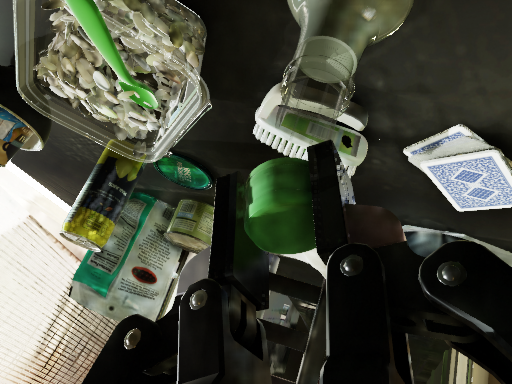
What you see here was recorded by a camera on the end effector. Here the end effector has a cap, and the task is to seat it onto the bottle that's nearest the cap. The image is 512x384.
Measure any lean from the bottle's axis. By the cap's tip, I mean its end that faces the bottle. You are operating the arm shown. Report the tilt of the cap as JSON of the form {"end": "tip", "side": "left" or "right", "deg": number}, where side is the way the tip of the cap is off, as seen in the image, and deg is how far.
{"end": "tip", "side": "left", "deg": 15}

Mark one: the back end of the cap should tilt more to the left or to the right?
left

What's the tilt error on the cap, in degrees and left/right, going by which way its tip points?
15° left

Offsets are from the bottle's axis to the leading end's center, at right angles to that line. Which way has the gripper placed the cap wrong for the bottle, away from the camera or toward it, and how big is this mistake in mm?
Away from the camera, 2.3 mm.

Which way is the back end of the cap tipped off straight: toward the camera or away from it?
The back end is tipped toward the camera.

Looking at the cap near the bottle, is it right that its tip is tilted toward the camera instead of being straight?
No
